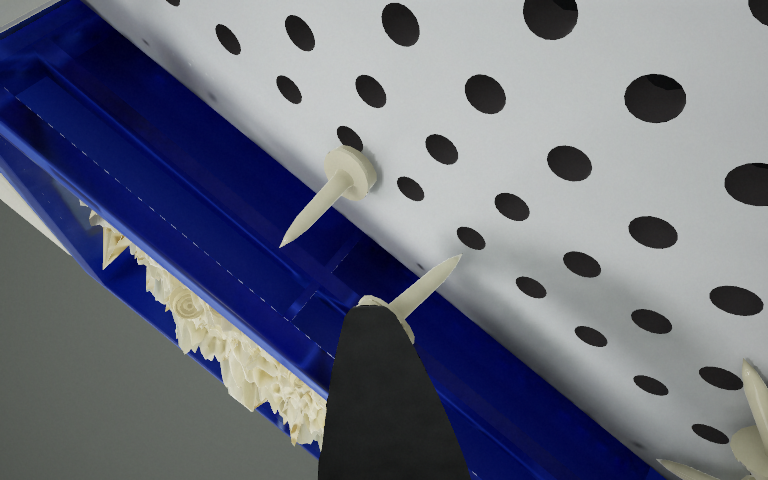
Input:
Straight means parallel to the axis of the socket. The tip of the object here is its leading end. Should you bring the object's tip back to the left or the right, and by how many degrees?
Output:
The left, 12°
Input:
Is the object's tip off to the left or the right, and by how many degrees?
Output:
The right, 12°
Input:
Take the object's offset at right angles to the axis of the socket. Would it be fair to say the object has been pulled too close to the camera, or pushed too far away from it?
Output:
pulled
